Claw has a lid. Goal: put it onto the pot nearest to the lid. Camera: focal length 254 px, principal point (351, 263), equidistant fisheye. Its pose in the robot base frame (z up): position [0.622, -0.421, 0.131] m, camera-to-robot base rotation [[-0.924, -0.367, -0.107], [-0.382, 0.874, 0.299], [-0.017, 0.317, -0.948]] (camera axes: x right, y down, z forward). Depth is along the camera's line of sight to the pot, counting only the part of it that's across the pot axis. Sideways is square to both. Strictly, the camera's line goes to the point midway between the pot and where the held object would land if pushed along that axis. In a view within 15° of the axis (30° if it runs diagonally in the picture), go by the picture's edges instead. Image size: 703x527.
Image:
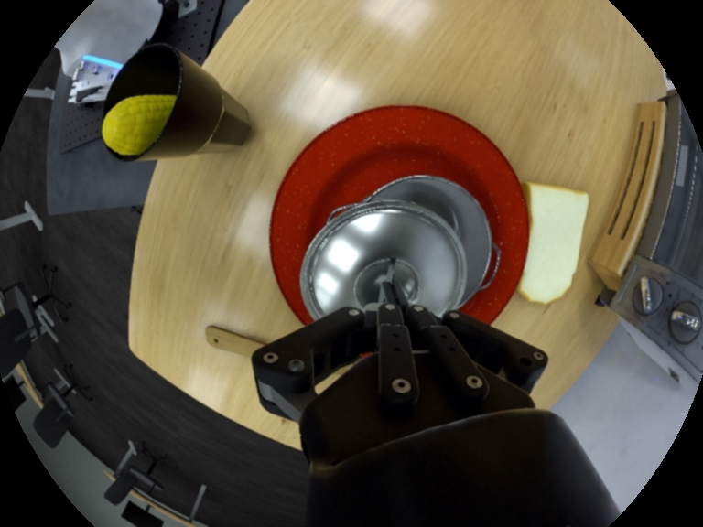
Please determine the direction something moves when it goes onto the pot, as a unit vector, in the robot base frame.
[0.00, 0.00, -1.00]
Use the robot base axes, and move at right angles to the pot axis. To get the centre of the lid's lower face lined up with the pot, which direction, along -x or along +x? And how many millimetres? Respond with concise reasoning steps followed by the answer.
Move right ≈ 33.8 mm, along [-0.60, -0.80, 0.00]
Move farther from the camera ≈ -0.3 mm, along [-0.80, 0.60, 0.00]
x: 33.8 × -0.6 + -0.3 × -0.8 = -20.0 mm
Final answer: 20.0 mm -x
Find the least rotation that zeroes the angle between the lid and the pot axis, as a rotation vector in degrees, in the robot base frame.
[5, 3, 0]
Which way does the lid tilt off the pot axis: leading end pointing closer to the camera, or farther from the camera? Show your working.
Leading end at (386, 283)
10 mm back along its center line: (387, 290)
If it were straight, that would be at (387, 289)
The difference has a component of 1.3 px farther from the camera
At about 1.32 px/mm, that's 1.3 / 1.32 = 1.0 mm
Its rear end leans asin(1.0 / 10) = 6° that way, so its leading end points closer to the camera
Final answer: closer
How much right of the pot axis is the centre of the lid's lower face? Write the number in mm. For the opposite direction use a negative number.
-33.8
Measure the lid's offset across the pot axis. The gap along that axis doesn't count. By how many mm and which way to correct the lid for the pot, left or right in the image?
33.8 mm right
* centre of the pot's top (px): (423, 256)
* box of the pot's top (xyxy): [342, 175, 492, 324]
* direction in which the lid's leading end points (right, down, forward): [-0.01, -0.41, 0.91]
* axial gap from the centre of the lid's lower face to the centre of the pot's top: 11.3 mm
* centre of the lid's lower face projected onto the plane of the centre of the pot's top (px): (384, 277)
